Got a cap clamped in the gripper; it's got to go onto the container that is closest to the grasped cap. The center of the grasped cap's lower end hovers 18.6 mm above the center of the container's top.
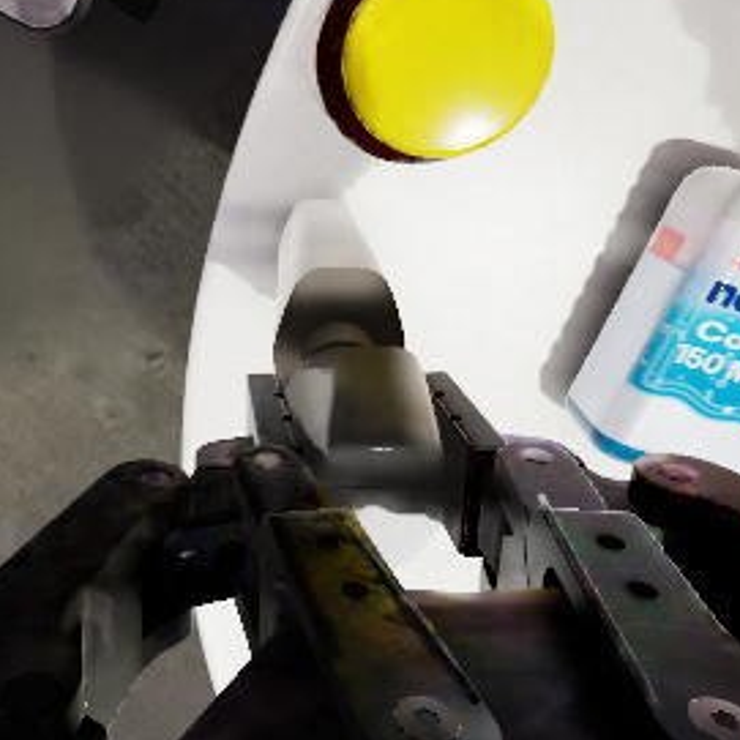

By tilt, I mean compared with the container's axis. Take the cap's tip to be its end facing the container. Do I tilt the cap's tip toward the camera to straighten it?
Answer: No.
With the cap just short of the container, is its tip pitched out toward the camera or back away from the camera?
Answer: Out toward the camera
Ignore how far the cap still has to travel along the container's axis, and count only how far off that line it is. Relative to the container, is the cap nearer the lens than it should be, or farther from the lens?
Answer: Farther
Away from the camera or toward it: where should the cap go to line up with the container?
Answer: Toward it
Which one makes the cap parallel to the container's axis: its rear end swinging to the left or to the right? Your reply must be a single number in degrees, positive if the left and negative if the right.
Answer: +0.7
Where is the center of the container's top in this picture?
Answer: (343, 376)
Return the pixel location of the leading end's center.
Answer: (350, 420)
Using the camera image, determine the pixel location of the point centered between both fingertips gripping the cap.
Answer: (342, 416)
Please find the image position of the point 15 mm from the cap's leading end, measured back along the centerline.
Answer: (362, 481)
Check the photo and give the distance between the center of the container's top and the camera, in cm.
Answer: 18.1 cm
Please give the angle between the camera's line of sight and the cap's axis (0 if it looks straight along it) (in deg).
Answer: 53.5
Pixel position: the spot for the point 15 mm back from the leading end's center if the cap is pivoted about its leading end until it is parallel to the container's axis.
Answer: (356, 455)
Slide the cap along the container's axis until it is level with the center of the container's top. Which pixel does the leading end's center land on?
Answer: (343, 384)
